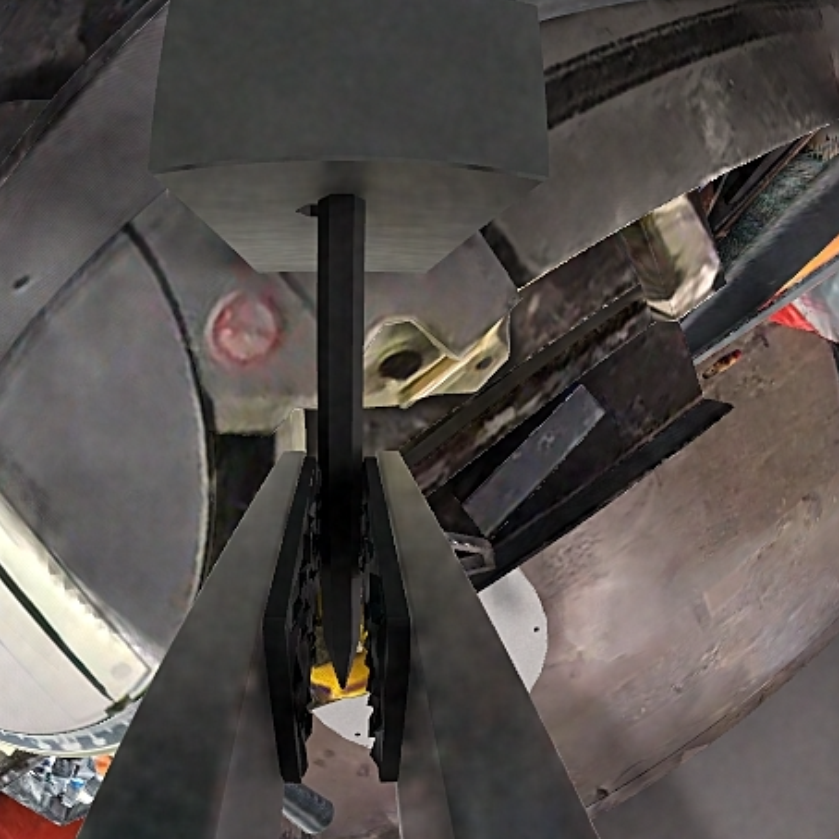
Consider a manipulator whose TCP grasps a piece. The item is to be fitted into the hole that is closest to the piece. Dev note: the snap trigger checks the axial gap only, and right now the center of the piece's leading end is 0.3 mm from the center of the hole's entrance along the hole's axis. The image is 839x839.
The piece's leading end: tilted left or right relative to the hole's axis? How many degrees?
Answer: left, 0.3°
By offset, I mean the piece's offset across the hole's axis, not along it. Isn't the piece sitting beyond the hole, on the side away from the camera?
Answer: No
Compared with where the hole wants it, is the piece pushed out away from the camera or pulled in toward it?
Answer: Pulled in
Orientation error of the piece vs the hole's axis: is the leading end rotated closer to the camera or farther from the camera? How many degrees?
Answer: closer, 1.2°
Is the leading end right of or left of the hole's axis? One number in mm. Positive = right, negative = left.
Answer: 3
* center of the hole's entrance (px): (322, 210)
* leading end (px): (341, 198)
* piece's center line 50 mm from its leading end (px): (340, 484)
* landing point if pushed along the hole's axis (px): (341, 196)
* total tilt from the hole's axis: 1.3°
